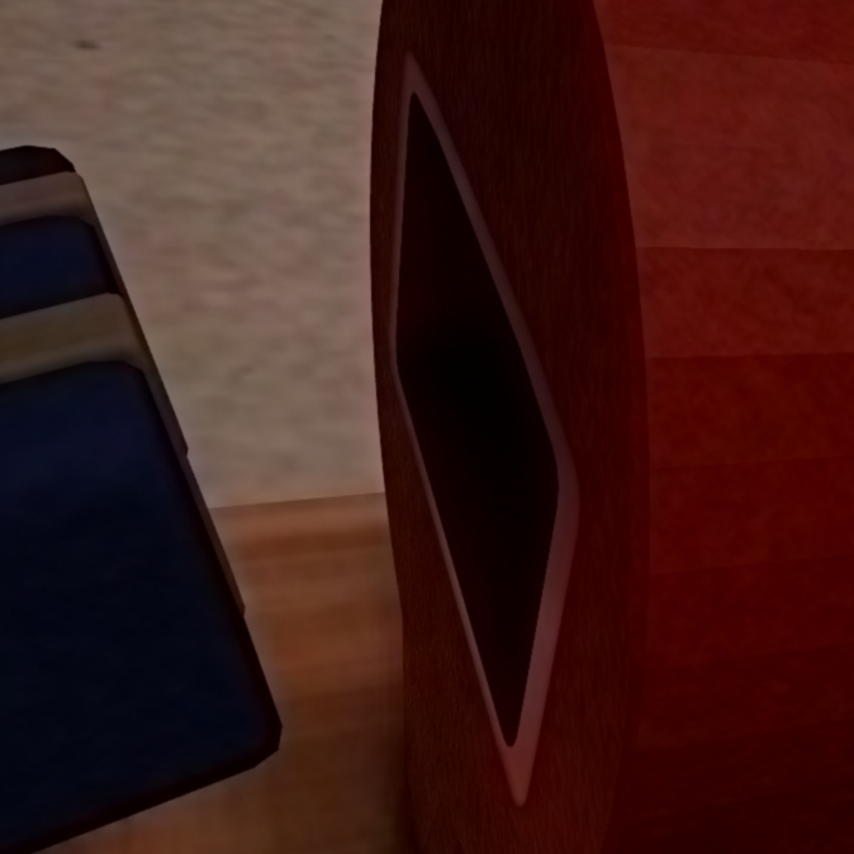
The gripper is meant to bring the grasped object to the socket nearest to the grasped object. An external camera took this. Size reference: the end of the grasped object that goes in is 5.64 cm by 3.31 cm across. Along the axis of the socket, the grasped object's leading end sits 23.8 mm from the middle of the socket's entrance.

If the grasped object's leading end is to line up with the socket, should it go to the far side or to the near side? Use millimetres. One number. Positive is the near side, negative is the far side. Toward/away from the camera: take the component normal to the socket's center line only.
0
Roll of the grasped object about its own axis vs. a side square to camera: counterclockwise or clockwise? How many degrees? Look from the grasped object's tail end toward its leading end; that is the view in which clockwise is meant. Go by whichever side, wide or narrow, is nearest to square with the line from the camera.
clockwise, 30°
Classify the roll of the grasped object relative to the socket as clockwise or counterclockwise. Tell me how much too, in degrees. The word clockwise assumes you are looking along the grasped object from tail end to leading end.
counterclockwise, 9°
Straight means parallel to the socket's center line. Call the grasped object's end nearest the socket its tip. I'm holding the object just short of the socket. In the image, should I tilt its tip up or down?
Down
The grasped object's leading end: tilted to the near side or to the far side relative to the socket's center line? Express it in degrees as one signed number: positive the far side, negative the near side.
-2
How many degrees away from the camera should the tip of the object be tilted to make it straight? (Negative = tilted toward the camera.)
2°
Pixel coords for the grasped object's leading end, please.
(173, 415)
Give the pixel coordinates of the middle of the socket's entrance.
(458, 398)
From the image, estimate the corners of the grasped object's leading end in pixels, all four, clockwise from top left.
(61, 118), (177, 414), (302, 760), (165, 417)
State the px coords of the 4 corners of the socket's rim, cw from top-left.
(411, 69), (564, 463), (511, 767), (394, 359)
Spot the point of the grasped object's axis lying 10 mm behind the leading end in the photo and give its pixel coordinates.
(44, 452)
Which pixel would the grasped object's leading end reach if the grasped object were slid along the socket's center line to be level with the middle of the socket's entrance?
(458, 404)
